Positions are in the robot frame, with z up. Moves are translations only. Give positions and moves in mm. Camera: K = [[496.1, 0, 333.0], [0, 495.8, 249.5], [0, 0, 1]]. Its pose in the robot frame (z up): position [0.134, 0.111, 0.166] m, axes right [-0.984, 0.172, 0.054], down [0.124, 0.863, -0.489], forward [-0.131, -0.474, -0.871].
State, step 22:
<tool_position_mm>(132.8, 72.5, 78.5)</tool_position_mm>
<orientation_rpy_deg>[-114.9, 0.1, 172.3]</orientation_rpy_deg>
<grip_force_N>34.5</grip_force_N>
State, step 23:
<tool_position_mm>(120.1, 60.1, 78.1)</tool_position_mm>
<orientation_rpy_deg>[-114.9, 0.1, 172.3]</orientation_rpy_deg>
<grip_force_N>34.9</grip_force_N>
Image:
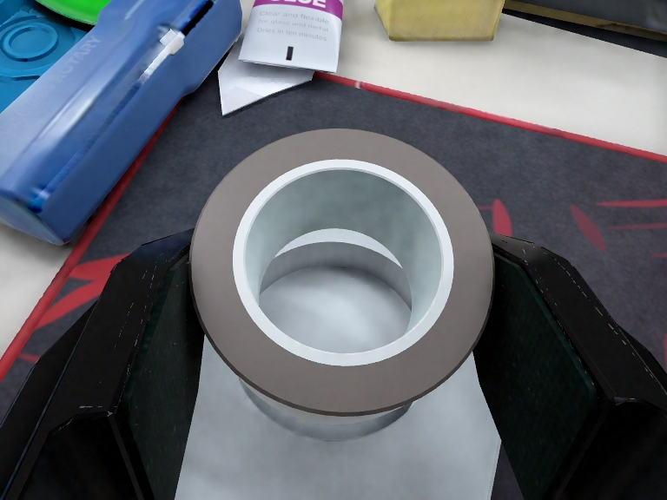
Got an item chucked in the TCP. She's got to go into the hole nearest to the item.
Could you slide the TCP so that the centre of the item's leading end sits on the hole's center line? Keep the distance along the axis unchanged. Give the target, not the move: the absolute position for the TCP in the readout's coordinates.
(118.2, 56.5, 78.1)
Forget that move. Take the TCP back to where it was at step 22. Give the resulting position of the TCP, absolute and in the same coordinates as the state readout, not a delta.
(132.8, 72.5, 78.5)
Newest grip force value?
34.9 N
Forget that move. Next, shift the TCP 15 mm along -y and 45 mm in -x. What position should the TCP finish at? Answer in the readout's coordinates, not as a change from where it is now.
(75.1, 45.1, 78.1)
